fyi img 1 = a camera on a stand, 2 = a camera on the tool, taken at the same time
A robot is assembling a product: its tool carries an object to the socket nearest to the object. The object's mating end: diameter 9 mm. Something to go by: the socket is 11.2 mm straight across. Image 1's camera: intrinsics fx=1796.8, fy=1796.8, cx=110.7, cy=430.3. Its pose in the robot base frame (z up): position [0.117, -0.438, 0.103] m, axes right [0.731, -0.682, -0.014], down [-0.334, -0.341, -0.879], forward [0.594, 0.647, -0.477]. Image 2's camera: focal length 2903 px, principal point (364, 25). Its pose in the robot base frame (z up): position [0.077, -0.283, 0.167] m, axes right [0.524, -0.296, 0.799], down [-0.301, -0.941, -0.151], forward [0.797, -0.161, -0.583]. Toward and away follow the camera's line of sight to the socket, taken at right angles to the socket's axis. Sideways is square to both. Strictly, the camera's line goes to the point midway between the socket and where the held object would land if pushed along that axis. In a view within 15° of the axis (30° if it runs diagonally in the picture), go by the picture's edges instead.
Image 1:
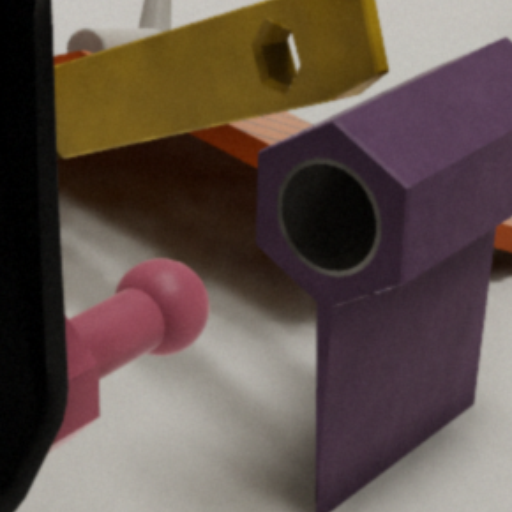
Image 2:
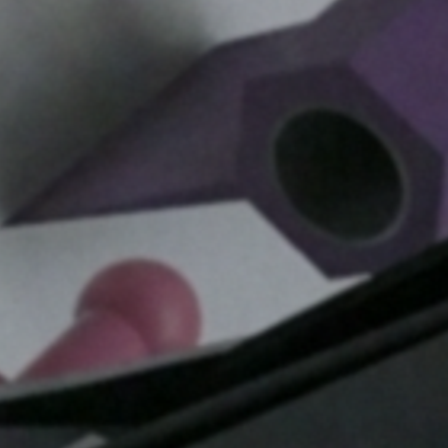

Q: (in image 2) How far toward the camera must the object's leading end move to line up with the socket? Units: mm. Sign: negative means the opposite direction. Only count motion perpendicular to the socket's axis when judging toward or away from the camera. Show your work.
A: Image 2: leading end at (171, 289), socket at (337, 175)
Image 1: leading end at (189, 291), socket at (328, 217)
Let g be the gap along the axis, d the offset away from image 2's camera, and s the offset downward in image 2
s ≈ -2.4 mm
In image 2 it looks 14.0 mm out along the axis: 0.67 g + 0.74 d + 0.01 s = 14.0
In image 1 it looks -0.2 mm across the axis (down is positive): 0.99 d + 0.17 s = -0.2
Solving: g = 20.7 mm, d = 0.2 mm
Answer: 0.2

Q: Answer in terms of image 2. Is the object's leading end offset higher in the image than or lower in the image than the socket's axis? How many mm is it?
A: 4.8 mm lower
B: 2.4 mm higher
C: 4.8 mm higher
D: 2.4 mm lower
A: B
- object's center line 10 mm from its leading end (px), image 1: (123, 327)
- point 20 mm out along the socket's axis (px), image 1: (210, 282)
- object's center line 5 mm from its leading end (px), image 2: (133, 326)
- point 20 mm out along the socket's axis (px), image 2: (200, 308)
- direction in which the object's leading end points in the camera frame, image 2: [0.48, -0.43, 0.76]
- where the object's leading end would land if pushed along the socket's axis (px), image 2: (314, 154)
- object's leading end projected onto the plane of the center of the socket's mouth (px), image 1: (310, 225)

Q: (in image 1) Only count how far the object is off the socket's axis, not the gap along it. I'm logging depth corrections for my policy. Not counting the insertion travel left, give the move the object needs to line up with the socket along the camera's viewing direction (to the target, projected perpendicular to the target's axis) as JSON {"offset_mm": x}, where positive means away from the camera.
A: {"offset_mm": -2.4}

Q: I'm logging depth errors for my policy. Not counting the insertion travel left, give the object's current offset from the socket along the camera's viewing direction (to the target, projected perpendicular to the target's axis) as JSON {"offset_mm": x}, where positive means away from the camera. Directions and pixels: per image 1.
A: {"offset_mm": 2.4}
